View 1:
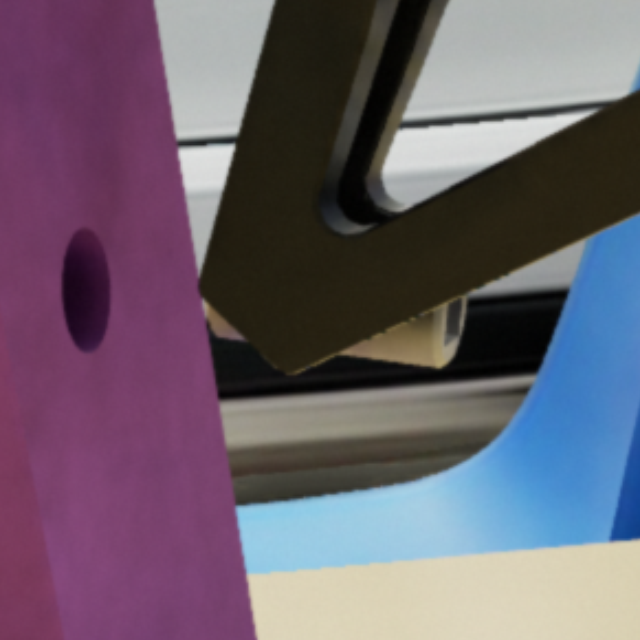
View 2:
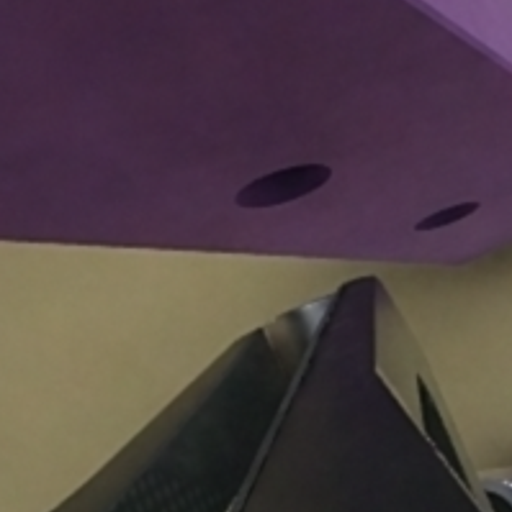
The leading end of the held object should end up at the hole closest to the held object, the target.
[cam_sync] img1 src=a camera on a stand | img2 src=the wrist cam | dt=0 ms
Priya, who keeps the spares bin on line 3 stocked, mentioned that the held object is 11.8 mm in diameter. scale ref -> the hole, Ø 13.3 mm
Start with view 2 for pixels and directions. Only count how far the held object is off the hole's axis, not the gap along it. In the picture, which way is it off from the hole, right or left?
left

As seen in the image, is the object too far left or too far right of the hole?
Too far left

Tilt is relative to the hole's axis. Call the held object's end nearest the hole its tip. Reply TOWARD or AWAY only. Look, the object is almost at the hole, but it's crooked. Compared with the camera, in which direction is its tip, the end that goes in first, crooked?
TOWARD

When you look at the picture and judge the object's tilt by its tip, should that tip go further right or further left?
The tip should go further right.

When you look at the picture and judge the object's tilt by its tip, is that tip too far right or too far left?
The tip is too far left.

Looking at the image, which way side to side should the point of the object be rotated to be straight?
Right
